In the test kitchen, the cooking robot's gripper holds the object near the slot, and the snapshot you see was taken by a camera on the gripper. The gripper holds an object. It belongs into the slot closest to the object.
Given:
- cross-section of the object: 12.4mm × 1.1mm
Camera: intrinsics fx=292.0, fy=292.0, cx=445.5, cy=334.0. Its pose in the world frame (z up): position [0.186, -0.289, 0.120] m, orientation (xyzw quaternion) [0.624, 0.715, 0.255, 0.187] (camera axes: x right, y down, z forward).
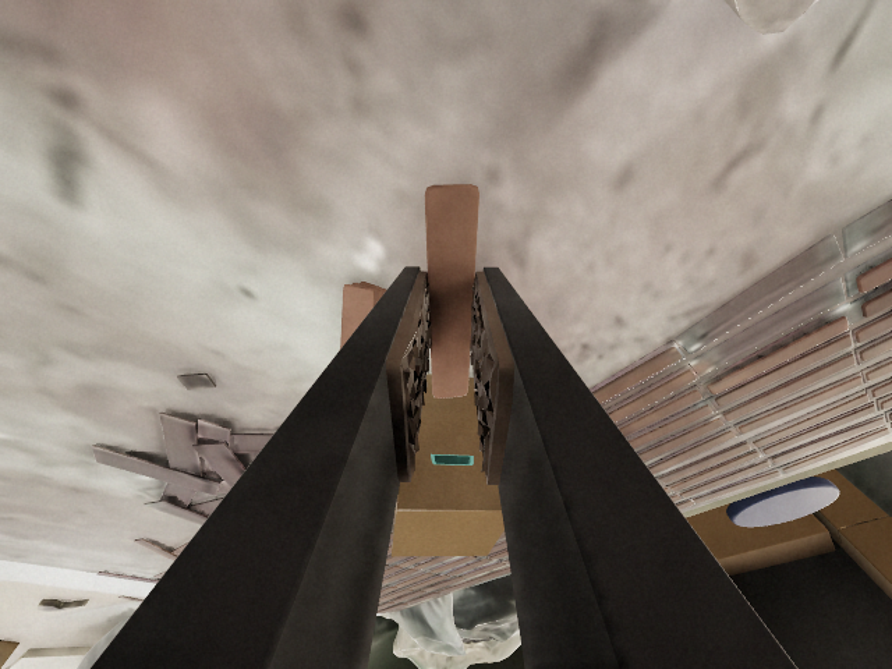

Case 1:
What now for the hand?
Tilt the object's tail end 9° right, pivoting on its leading end. Turn it 4° clockwise, as seen from its tail end. Move the object 7 mm right and 2 mm toward the camera. Then push it straight in.
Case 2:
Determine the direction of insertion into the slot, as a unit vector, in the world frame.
[1.00, 0.00, 0.00]
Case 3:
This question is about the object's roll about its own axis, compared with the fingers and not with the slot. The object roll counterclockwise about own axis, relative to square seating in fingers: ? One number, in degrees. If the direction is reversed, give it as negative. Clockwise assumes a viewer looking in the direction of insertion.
9
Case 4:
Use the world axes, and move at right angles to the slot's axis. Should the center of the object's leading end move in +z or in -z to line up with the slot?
+z
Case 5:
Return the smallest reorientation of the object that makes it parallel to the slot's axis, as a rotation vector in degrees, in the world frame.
[0, 3, -9]
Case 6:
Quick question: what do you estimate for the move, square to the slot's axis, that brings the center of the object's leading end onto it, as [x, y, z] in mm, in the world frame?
[0.0, 5.8, 4.2]
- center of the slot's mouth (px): [452, 459]
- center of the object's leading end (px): [450, 397]
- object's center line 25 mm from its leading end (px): [451, 337]
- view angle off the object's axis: 44°
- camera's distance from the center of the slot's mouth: 12.7 cm
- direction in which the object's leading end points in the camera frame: [0.00, 0.83, 0.56]
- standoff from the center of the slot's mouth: 32 mm
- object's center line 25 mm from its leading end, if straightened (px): [464, 340]
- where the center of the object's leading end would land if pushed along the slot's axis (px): [437, 449]
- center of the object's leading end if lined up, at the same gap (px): [468, 408]
